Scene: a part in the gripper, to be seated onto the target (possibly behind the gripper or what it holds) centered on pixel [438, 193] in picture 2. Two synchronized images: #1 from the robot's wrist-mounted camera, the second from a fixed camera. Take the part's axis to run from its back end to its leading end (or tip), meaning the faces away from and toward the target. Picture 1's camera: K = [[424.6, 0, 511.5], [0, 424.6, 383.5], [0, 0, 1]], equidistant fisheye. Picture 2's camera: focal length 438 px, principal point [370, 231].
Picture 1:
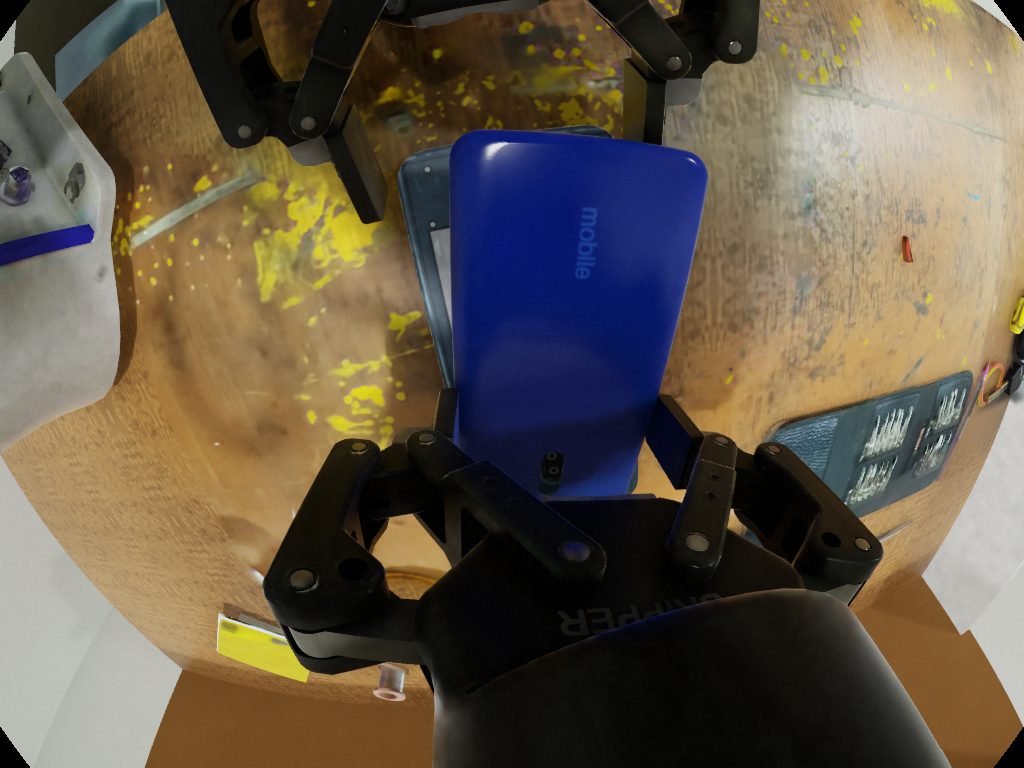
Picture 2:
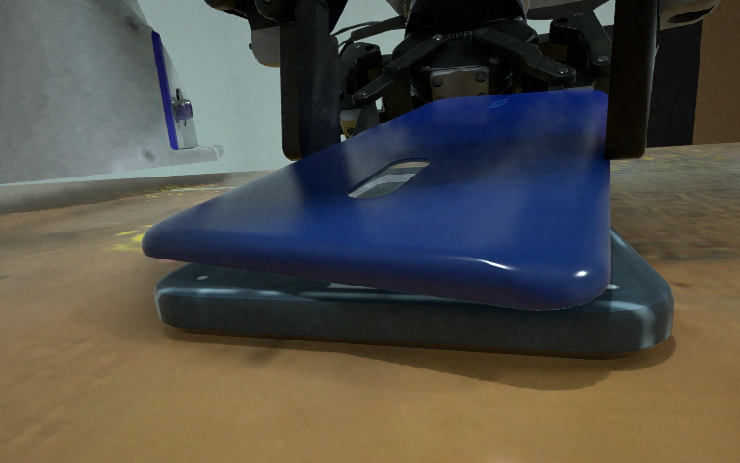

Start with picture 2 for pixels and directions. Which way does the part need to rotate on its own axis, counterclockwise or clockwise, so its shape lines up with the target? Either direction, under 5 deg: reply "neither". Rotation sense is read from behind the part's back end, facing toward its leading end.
Counterclockwise
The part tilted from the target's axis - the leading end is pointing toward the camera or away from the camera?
Away
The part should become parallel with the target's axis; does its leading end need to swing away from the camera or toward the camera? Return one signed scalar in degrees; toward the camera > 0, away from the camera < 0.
8
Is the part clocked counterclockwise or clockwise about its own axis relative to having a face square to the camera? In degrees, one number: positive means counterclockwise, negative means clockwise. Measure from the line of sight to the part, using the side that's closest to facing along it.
-16
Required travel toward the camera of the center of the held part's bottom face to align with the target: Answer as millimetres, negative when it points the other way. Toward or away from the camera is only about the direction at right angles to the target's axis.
-3.1
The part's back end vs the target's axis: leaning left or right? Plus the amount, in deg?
Left, 1 deg
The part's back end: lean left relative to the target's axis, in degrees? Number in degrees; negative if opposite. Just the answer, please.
1
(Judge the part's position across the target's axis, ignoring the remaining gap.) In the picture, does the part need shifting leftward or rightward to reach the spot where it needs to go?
It needs shifting leftward.
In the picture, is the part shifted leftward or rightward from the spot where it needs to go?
It's shifted rightward.
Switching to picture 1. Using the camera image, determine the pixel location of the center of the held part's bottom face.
[562, 376]
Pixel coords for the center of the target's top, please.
[539, 357]
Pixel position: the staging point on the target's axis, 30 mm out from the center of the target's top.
[546, 394]
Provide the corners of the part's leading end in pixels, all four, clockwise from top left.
[449, 129], [710, 155], [618, 512], [462, 515]
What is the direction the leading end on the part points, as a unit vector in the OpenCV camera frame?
[-0.04, -0.58, 0.81]
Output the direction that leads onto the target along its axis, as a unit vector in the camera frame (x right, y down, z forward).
[-0.02, -0.46, 0.89]
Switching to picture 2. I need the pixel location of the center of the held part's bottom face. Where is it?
[459, 145]
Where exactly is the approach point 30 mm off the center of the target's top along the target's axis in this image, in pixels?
[433, 94]
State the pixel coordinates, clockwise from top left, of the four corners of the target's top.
[118, 292], [382, 168], [547, 159], [710, 313]
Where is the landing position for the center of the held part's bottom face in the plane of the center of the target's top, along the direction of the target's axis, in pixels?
[460, 193]
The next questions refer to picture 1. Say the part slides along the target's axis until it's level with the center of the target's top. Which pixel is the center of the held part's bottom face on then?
[557, 359]
